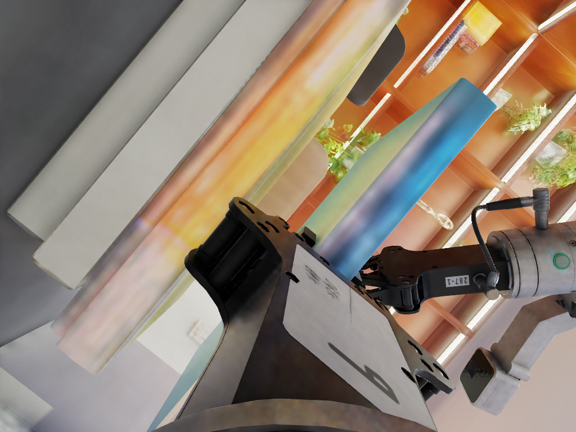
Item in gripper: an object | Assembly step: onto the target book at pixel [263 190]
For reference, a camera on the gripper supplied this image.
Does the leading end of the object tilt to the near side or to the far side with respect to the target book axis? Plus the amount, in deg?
1 degree to the far side
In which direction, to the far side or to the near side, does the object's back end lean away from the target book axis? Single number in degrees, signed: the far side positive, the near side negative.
-1
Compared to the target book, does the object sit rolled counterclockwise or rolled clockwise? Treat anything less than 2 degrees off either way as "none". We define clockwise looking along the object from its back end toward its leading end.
counterclockwise
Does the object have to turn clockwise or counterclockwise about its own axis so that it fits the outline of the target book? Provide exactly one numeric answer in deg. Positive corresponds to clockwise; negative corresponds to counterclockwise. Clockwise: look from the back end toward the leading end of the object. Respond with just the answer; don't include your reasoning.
3
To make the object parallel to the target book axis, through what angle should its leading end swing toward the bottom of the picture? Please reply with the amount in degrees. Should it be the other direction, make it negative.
1
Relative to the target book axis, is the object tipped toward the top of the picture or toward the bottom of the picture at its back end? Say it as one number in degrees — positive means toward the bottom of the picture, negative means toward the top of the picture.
1
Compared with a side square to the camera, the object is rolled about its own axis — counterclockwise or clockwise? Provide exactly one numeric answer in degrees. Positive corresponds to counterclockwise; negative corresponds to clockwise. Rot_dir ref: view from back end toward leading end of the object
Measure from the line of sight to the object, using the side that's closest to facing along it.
5
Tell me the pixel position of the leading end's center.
[284, 259]
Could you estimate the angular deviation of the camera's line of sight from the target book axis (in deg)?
87
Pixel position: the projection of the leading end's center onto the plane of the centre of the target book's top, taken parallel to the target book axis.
[237, 221]
